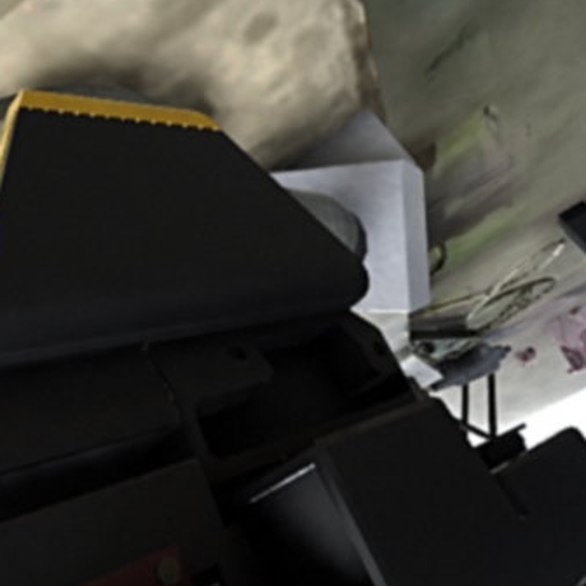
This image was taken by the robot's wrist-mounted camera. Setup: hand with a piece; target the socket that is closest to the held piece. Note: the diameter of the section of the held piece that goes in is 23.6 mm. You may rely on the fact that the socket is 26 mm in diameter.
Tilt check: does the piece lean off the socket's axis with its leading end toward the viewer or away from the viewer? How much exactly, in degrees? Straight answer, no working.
24° toward
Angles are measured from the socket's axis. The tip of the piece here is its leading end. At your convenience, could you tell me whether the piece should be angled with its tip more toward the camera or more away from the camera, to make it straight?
Away
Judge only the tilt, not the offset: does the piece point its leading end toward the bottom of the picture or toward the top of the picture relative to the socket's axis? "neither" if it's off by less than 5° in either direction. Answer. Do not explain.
neither
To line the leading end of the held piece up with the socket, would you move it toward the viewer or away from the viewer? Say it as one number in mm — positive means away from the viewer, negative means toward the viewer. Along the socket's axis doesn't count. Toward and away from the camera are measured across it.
4.9
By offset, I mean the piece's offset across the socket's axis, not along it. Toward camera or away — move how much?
4.9 mm away from the camera.
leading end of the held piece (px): [333, 234]
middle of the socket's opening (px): [324, 244]
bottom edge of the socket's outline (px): [323, 286]
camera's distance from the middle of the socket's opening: 17.8 cm
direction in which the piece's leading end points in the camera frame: [0.84, 0.08, 0.53]
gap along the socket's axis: 6.9 mm
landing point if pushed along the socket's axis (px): [340, 235]
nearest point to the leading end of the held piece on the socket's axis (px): [317, 243]
